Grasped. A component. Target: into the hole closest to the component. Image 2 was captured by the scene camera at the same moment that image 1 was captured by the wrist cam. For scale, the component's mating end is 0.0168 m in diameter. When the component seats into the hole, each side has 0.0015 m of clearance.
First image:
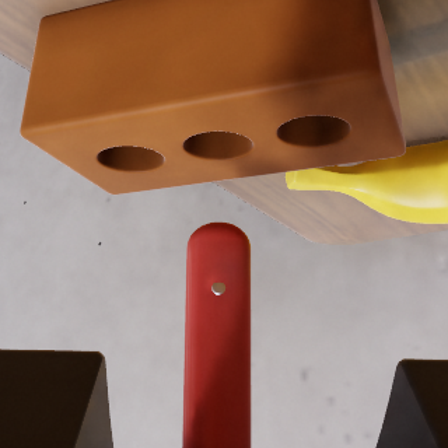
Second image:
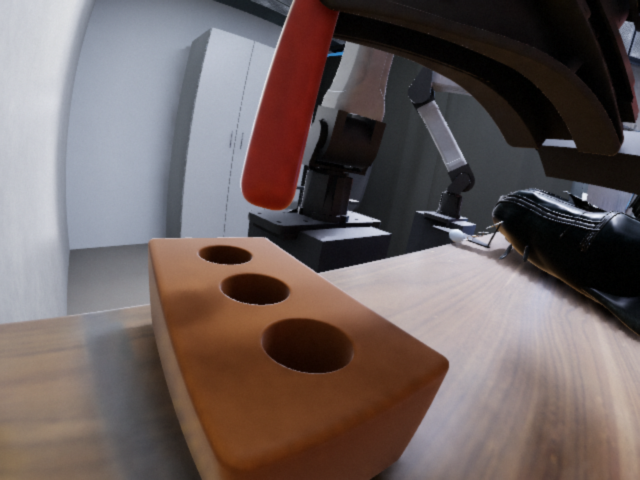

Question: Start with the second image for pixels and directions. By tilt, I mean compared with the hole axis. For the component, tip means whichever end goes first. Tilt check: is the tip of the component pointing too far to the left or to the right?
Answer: left

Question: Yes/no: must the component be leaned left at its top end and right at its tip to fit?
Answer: yes

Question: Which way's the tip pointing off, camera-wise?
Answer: Toward the camera.

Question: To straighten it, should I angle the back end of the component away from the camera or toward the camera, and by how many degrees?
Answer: Toward the camera, 2 degrees

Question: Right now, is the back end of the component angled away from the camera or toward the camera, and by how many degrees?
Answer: Away from the camera, 2 degrees
